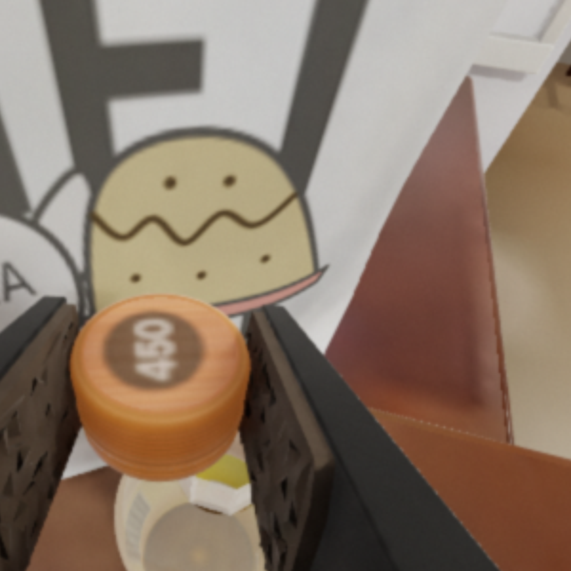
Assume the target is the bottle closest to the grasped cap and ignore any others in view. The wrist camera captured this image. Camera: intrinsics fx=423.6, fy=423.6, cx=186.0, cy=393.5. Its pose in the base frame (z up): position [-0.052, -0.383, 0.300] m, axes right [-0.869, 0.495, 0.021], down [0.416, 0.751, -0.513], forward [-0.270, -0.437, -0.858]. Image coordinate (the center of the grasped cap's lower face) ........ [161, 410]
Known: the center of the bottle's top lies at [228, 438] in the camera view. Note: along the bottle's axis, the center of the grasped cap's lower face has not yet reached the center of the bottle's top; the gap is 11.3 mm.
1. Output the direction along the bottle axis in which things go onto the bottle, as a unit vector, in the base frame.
[0.00, 0.00, -1.00]

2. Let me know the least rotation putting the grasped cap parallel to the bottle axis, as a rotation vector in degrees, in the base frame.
[-4, 4, 0]

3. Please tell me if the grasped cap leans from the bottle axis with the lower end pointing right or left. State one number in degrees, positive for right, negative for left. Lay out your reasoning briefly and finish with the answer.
Lower end at [161, 410]
10 mm back along its center line: [161, 380]
If it were straight, that would be at [160, 384]
The difference has a component of 0.4 px right
At about 5.4 px/mm, that's 0.4 / 5.4 = 0.1 mm
Its top leans asin(0.1 / 10) = 1° that way, so its lower end points left
Final answer: -1

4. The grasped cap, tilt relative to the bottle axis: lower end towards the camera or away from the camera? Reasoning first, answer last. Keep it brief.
If it were straight, the grasped cap would be seen about 29° from end-on
It's seen about 34° from end-on
Its top leans 34 - 29 = 5° away from the camera, so its lower end points towards the camera
Final answer: towards

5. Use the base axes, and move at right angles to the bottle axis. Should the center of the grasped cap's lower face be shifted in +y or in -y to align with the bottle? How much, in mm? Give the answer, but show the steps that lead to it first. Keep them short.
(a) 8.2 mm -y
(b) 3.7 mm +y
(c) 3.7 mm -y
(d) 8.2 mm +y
Move right ≈ 14.9 mm, along [-0.82, 0.58, 0.00]
Move away from the camera ≈ 0.6 mm, along [-0.58, -0.82, 0.00]
y: 14.9 × 0.58 + 0.6 × -0.82 = 8.2 mm
Final answer: d
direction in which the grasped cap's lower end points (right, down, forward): [-0.04, 0.59, 0.80]
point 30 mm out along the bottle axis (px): [248, 362]
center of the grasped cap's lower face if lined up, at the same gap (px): [234, 415]
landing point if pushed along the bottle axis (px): [163, 434]
